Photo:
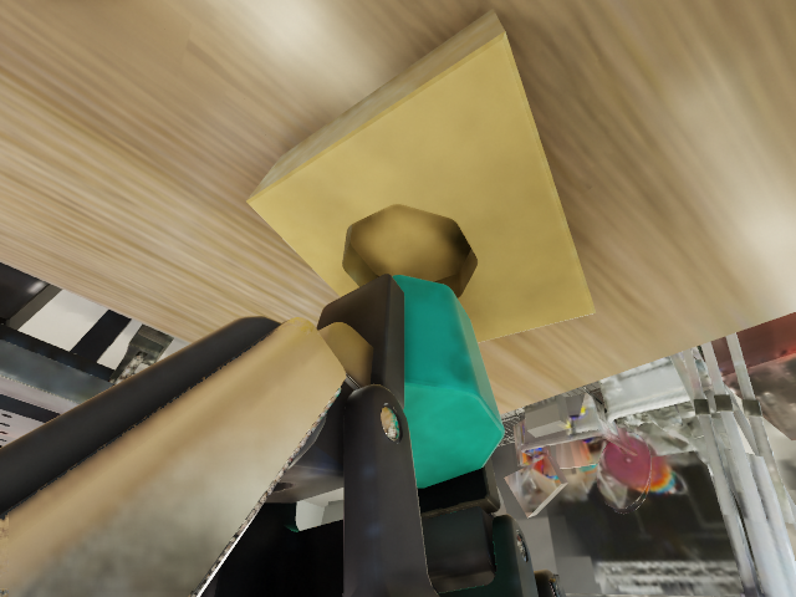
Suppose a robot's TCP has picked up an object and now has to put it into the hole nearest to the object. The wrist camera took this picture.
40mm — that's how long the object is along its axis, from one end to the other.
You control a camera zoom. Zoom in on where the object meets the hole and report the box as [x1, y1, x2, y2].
[190, 20, 650, 480]
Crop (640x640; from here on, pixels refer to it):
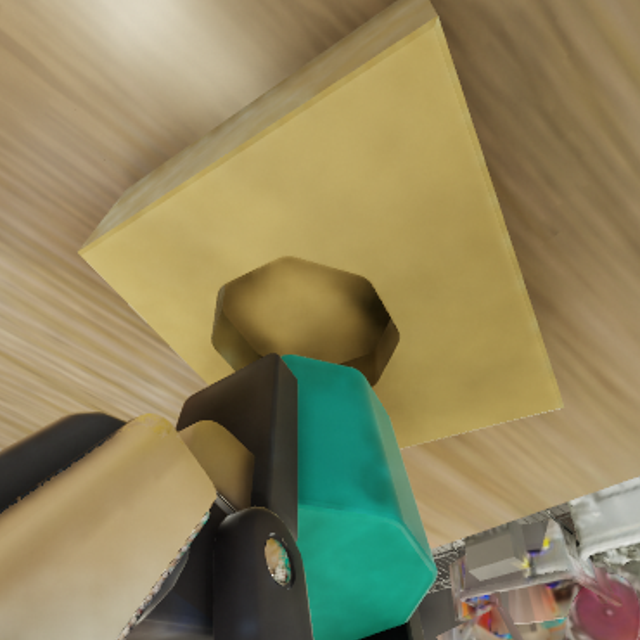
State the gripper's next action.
Tilt the object's tail end 6° to the left and 12° further from the camera, pivoting on its leading end. Shift the object 2 mm to the left and 17 mm nearer to the camera. Then guide it straight in.
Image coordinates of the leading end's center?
(301, 428)
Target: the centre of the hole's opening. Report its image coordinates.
(302, 340)
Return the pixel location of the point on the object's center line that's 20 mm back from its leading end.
(304, 495)
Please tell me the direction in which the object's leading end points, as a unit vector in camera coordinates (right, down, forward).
[-0.01, -0.57, 0.82]
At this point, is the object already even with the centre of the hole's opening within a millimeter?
No
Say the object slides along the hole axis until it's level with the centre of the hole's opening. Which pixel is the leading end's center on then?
(305, 395)
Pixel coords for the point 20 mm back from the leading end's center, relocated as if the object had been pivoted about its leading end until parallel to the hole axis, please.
(291, 507)
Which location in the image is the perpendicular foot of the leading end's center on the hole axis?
(298, 373)
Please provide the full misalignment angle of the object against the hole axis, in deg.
14°
